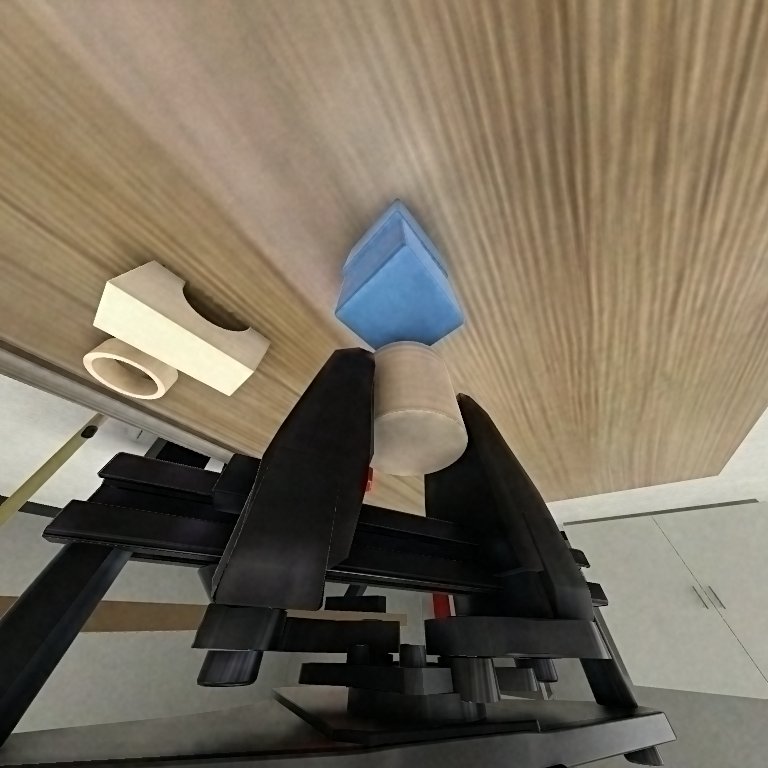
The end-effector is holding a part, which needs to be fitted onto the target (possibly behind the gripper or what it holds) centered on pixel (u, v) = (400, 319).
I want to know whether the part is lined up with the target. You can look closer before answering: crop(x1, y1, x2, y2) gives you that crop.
crop(210, 120, 580, 490)
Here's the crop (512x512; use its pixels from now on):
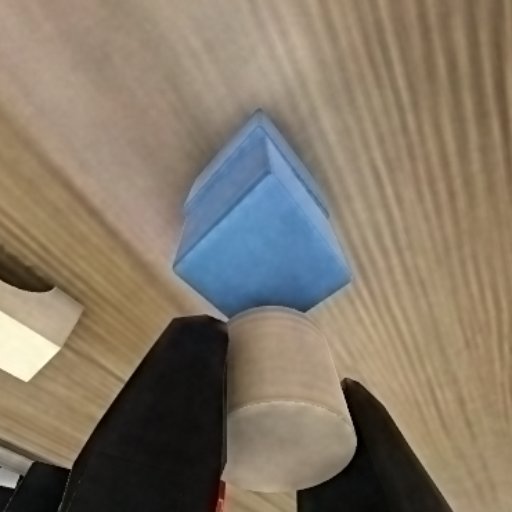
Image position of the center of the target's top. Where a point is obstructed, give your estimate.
(263, 276)
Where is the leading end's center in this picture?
(268, 354)
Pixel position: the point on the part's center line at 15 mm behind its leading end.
(272, 397)
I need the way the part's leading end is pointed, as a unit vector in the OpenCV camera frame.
[0.01, -0.66, 0.76]
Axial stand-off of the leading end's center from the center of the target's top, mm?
3.9 mm
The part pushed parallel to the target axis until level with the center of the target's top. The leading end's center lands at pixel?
(267, 343)
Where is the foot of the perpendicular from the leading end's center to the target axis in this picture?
(263, 286)
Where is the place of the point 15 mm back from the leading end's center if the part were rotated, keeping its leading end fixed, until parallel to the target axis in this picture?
(271, 401)
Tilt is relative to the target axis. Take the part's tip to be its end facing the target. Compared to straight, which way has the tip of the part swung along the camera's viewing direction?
Away from the camera
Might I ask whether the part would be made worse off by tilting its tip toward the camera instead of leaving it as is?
No
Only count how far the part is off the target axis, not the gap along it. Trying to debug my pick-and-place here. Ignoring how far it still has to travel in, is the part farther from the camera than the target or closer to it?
Farther
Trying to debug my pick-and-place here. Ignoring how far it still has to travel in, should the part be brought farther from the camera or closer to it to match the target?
Closer
